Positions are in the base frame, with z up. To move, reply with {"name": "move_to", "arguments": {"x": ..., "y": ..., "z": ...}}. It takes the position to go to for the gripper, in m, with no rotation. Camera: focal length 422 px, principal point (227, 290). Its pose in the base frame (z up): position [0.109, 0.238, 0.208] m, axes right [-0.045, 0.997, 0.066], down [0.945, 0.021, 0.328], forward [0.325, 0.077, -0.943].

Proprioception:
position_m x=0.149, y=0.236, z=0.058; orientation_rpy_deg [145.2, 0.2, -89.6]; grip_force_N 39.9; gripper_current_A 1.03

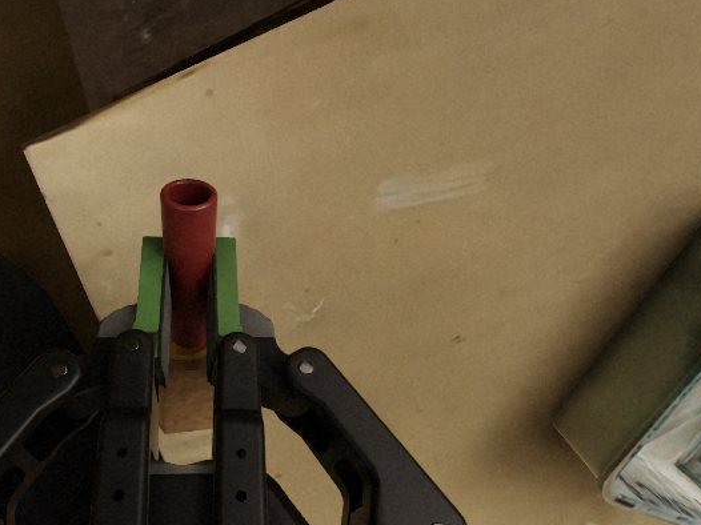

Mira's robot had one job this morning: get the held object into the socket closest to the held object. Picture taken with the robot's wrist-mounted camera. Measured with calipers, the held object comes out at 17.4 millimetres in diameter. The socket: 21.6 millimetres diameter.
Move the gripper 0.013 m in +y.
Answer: {"name": "move_to", "arguments": {"x": 0.149, "y": 0.249, "z": 0.058}}
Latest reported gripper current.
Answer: 1.03 A
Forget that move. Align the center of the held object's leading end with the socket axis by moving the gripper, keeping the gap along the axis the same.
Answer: {"name": "move_to", "arguments": {"x": 0.149, "y": 0.234, "z": 0.058}}
